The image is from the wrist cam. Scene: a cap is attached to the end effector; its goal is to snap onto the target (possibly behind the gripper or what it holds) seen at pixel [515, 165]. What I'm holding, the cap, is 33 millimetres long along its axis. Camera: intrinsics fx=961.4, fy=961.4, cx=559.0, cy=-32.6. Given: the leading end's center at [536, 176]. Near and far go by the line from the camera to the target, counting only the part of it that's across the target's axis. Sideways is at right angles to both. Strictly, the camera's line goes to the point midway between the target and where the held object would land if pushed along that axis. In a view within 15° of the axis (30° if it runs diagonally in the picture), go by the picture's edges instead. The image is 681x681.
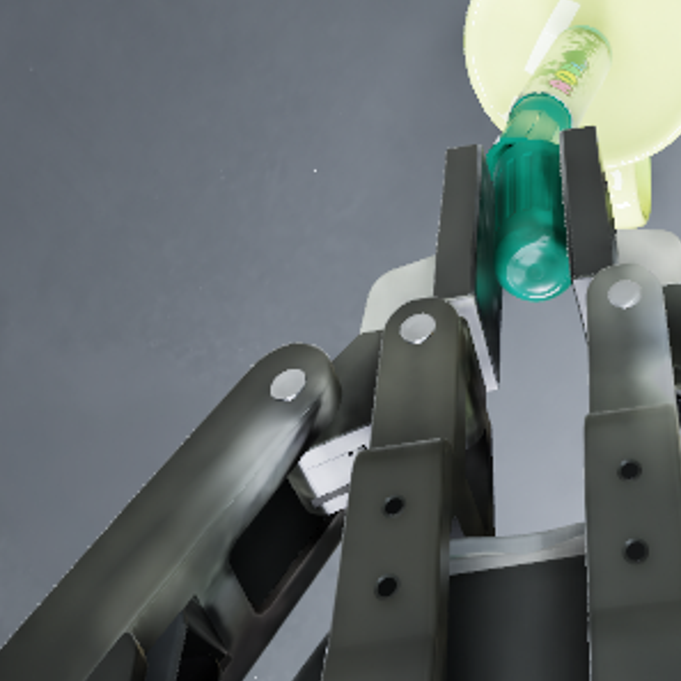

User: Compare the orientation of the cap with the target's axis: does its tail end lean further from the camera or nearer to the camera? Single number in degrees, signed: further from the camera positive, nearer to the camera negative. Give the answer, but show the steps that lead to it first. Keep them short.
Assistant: Leading end at [536, 176]
30 mm back along its center line: [536, 260]
If it were straight, that would be at [507, 234]
The difference has a component of 10.0 px further from the camera
At about 5.46 px/mm, that's 10.0 / 5.46 = 1.8 mm
Its tail end leans asin(1.8 / 30) = 3° that way, so its leading end points nearer to the camera
So: +3

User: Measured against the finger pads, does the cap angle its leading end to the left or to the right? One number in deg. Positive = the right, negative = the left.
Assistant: -1

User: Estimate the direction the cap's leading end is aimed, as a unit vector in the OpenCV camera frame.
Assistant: [-0.02, -0.27, 0.96]

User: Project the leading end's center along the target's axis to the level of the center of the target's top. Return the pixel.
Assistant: [541, 166]
